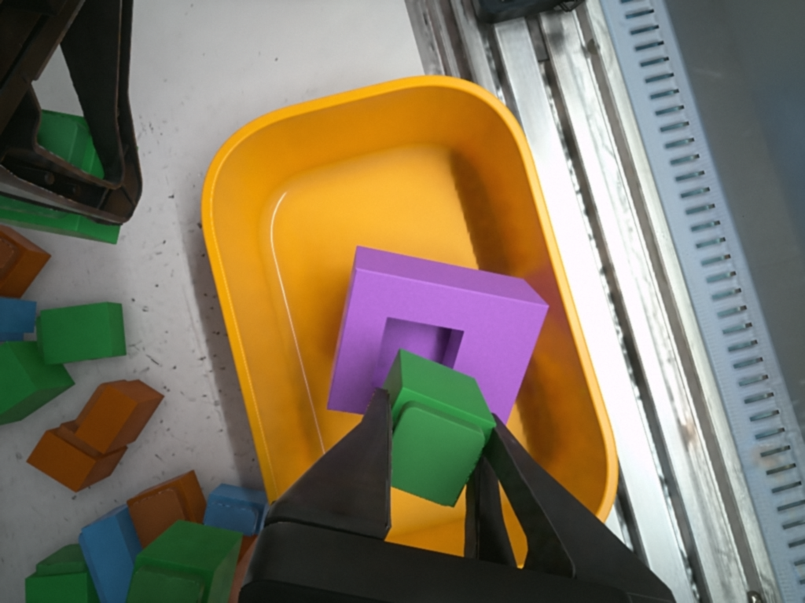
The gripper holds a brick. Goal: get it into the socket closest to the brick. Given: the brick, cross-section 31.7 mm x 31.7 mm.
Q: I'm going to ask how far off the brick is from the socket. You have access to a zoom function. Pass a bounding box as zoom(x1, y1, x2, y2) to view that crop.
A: zoom(300, 250, 560, 510)
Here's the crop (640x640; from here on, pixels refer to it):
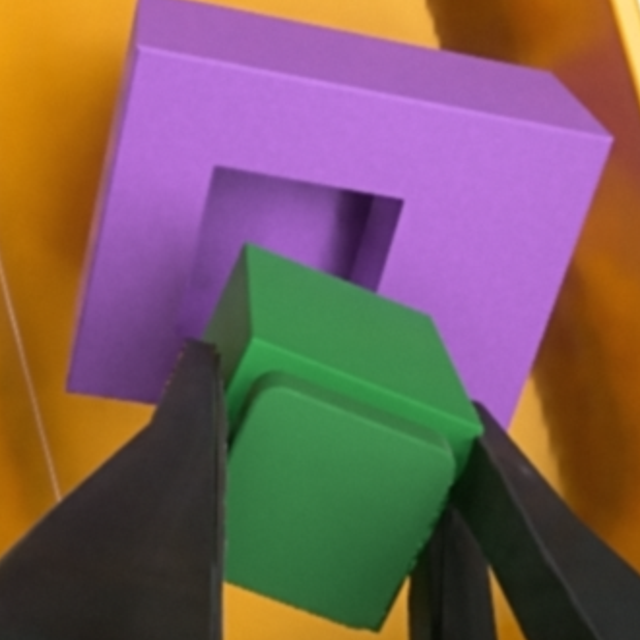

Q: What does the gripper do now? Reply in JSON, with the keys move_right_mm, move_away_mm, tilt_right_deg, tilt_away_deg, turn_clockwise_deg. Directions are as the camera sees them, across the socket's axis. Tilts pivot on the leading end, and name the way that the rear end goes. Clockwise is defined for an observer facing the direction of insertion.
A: {"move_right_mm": 1.6, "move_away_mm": -2.8, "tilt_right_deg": 1, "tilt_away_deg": 9, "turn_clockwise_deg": -11}

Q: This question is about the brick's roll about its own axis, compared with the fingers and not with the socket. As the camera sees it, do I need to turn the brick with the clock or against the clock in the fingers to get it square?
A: against

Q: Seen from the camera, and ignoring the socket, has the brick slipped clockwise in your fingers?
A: Yes

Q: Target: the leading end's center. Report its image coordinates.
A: [298, 366]

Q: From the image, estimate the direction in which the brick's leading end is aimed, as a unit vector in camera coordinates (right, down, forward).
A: [-0.03, -0.22, 0.98]

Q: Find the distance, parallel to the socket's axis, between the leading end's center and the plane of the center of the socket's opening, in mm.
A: 26.8 mm

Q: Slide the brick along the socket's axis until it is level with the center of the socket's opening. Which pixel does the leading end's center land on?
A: [281, 283]
